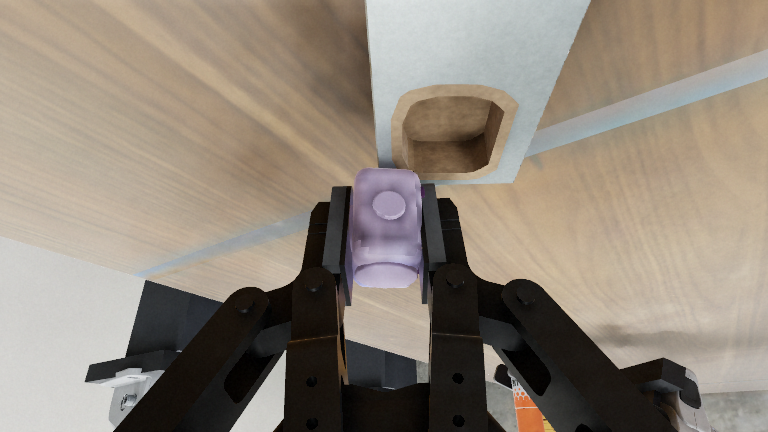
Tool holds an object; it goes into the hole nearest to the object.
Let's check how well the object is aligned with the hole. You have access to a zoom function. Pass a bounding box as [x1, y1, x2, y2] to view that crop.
[210, 0, 560, 350]
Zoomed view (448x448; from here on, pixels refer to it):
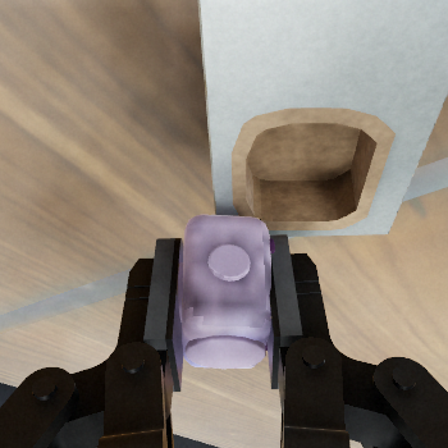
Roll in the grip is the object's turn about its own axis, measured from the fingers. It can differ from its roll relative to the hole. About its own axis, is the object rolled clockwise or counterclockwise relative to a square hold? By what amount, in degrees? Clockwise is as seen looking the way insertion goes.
6 degrees clockwise
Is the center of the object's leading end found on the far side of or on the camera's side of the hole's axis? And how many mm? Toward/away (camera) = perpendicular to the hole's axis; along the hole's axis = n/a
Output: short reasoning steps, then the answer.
Leading end at [223, 242], hole at [306, 178]
Gap along the axis ≈ 4.0 mm
Pushed straight in, it lands at [223, 230]
Its miss has a component of 47.1 px away from the camera
Scale that way ≈ 2.16 px/mm
Offset = 47.1 / 2.16 = 21.8 mm
Answer: 21.8 mm to the far side
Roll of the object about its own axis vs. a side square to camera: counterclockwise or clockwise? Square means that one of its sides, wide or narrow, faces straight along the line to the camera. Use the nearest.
clockwise
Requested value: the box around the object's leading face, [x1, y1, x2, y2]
[188, 209, 265, 270]
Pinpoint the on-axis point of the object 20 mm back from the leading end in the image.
[224, 305]
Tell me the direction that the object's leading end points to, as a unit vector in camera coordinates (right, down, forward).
[-0.01, -0.87, 0.50]
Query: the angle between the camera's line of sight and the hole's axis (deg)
52
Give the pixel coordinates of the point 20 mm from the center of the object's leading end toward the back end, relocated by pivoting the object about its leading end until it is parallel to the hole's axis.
[224, 306]
